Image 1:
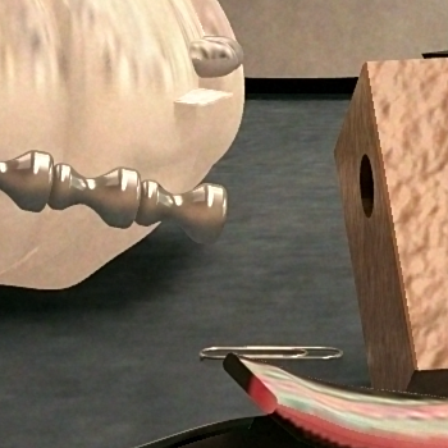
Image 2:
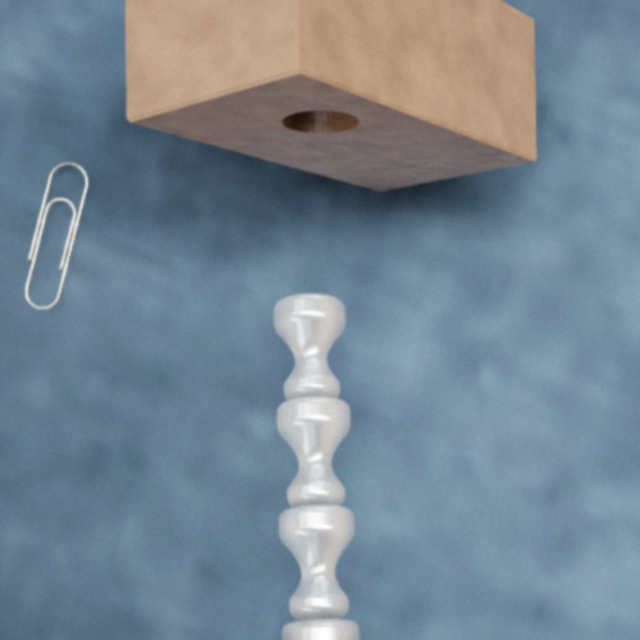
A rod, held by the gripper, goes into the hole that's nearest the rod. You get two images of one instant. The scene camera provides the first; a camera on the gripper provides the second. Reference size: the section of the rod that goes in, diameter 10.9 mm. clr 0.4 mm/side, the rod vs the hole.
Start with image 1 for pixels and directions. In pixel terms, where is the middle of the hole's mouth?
(366, 186)

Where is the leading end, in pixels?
(220, 215)

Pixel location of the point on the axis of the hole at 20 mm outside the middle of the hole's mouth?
(258, 192)

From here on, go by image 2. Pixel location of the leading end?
(309, 303)

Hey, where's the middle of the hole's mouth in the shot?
(320, 122)

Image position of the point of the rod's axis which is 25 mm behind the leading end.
(314, 463)

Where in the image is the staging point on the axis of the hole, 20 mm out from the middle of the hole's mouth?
(322, 255)

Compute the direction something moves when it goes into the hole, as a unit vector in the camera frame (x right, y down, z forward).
[-0.02, -1.00, 0.02]

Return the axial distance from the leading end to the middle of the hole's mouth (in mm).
27

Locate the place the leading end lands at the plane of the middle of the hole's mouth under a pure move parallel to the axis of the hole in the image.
(306, 130)

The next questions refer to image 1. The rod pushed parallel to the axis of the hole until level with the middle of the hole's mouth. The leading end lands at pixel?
(364, 207)

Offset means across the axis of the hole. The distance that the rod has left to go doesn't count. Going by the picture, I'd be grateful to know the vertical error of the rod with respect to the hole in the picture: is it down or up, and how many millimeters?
Down, 4 mm

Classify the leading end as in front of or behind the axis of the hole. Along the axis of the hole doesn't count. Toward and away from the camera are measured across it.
behind

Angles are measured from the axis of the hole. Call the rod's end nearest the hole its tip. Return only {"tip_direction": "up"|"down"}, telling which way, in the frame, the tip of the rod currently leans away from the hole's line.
{"tip_direction": "down"}

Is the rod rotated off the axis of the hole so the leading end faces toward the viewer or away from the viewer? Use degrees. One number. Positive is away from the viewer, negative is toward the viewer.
+4.4

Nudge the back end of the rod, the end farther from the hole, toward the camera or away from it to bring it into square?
Away from it

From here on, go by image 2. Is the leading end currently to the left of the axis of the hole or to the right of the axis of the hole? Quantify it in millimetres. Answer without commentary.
2 mm left
